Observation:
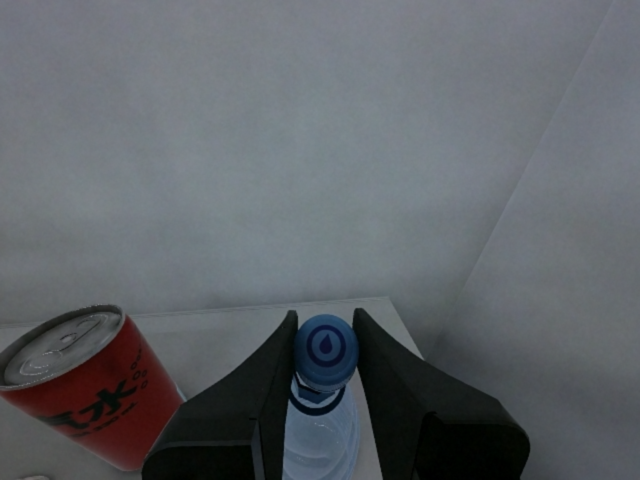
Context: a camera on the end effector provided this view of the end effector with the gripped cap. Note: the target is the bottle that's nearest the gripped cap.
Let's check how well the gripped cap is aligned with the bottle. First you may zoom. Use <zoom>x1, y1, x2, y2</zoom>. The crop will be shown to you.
<zoom>260, 330, 380, 450</zoom>
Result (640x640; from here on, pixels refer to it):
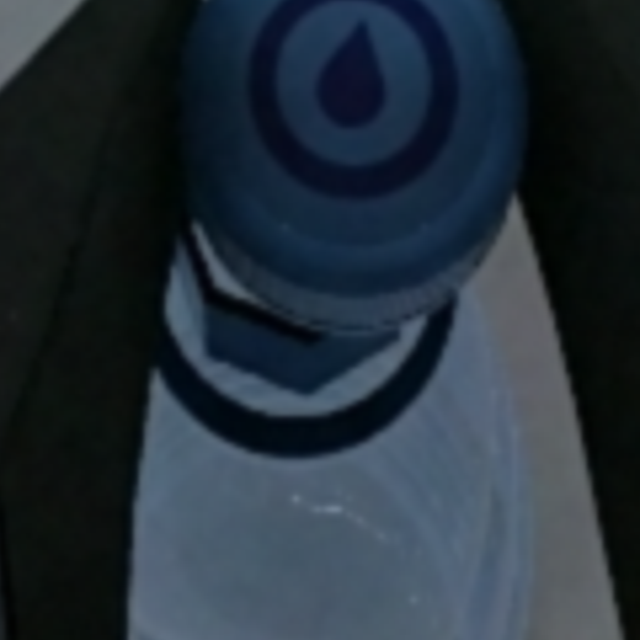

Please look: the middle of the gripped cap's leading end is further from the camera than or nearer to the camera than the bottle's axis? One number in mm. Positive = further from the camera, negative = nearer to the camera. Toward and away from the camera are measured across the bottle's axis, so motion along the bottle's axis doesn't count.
2

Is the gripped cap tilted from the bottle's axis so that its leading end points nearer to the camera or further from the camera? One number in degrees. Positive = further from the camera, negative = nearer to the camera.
13

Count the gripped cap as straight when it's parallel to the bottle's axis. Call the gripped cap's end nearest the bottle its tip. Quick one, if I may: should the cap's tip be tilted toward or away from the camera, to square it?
Toward

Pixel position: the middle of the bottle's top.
(299, 187)

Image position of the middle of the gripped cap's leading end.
(348, 128)

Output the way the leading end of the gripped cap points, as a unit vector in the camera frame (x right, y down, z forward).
[-0.01, 0.73, 0.68]

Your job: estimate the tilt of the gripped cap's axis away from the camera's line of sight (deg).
17°

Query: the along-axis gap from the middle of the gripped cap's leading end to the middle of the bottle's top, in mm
6 mm

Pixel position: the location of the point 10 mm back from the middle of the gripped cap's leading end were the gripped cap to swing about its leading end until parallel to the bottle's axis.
(352, 64)

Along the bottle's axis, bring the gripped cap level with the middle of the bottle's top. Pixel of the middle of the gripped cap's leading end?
(345, 165)
